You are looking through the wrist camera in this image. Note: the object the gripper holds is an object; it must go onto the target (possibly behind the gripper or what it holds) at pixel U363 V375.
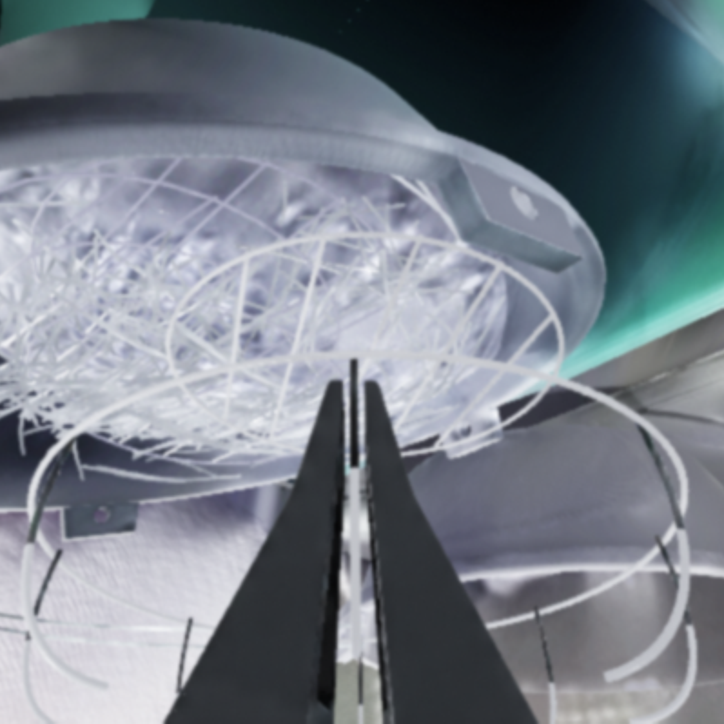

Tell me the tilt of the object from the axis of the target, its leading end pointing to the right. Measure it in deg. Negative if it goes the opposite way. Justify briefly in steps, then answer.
Leading end at (357, 545)
50 mm back along its center line: (358, 701)
If it were straight, that would be at (355, 703)
The difference has a component of 3.2 px to the right
At about 2.93 px/mm, that's 3.2 / 2.93 = 1.1 mm
Its back end leans asin(1.1 / 50) = 1° that way, so its leading end points to the left
Answer: -1
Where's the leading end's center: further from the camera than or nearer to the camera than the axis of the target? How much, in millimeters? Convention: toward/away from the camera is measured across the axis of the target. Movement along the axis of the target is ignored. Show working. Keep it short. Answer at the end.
Leading end at (357, 545), target at (363, 375)
Gap along the axis ≈ 71.6 mm
Pushed straight on, it lands at (359, 389)
Its miss has a component of 13.8 px further from the camera
Scale that way ≈ 1.07 px/mm
Offset = 13.8 / 1.07 = 12.9 mm
Answer: 12.9 mm further
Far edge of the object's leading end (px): (357, 636)
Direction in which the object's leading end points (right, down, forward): [-0.01, -0.65, 0.76]
